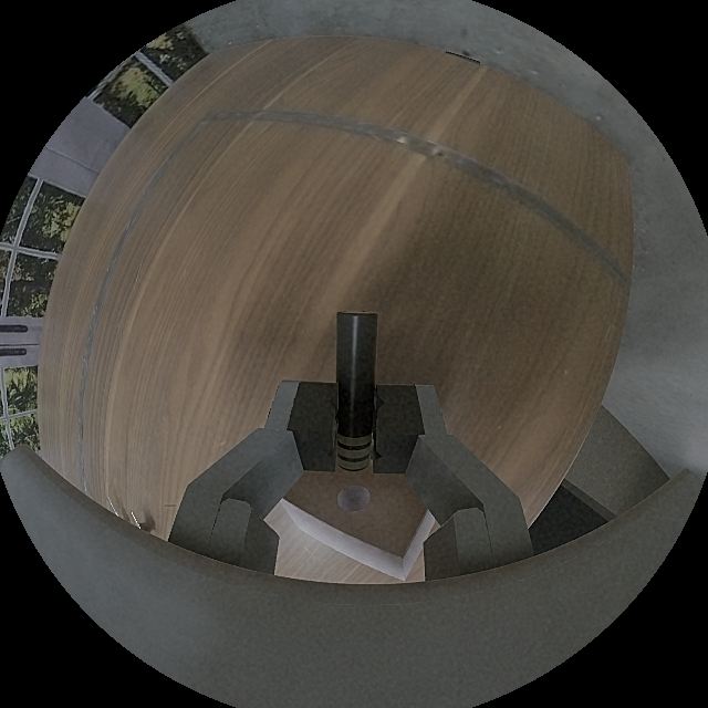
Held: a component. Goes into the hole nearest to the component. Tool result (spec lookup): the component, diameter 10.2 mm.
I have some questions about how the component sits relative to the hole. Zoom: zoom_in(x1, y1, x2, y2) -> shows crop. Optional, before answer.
zoom_in(220, 320, 450, 550)
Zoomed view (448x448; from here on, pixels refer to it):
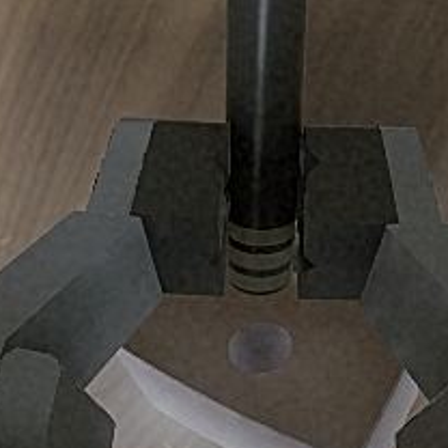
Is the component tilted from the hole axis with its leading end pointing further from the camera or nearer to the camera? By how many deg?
Nearer, 9 deg
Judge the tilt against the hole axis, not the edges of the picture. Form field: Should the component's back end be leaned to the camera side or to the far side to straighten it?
The back end should be leaned 9° to the camera side.
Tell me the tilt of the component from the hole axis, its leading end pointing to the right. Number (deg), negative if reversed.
-13
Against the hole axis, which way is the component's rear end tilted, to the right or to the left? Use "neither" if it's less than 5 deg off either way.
Right
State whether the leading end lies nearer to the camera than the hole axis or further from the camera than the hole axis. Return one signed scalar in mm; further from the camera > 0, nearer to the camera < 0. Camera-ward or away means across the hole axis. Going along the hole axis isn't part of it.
1.7
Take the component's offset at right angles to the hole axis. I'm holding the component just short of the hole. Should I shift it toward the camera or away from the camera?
I should shift it toward the camera.
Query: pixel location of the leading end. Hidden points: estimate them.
(258, 281)
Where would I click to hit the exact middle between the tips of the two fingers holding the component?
(266, 150)
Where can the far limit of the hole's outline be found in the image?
(252, 323)
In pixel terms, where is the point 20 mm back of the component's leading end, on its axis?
(262, 166)
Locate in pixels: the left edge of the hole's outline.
(229, 355)
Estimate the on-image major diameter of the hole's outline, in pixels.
64 px
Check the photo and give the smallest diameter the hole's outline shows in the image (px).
50 px
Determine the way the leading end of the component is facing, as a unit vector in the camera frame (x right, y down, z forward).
[-0.03, 0.97, 0.24]
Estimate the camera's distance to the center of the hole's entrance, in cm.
9.1 cm
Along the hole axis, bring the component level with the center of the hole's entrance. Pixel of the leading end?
(273, 334)
